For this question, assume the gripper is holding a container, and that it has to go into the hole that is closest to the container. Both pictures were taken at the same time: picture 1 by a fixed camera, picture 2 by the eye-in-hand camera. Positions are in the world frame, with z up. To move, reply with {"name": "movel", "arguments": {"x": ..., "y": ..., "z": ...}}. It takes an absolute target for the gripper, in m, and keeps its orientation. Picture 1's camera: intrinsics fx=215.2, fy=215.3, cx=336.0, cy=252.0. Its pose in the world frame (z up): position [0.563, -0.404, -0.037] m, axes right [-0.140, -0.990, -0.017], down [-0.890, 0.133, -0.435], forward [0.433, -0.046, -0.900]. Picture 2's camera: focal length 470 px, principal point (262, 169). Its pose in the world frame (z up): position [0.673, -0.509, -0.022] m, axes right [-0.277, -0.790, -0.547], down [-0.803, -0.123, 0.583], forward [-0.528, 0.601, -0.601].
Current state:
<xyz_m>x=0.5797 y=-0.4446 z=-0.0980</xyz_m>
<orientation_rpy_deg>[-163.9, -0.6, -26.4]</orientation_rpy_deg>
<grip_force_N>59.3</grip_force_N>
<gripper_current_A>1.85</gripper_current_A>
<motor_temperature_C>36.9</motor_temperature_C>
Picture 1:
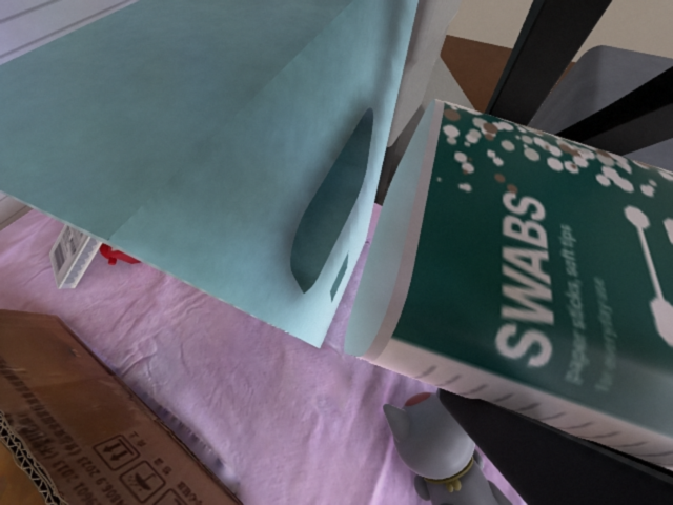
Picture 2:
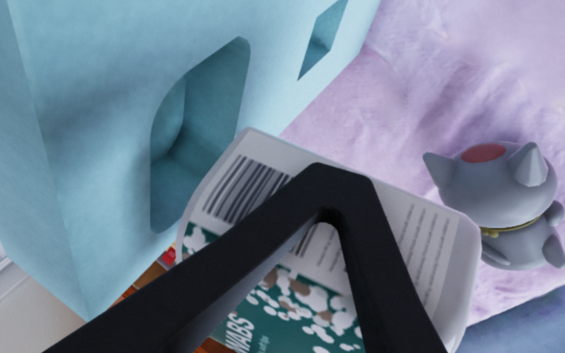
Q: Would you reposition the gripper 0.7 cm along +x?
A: {"name": "movel", "arguments": {"x": 0.5867, "y": -0.4446, "z": -0.0980}}
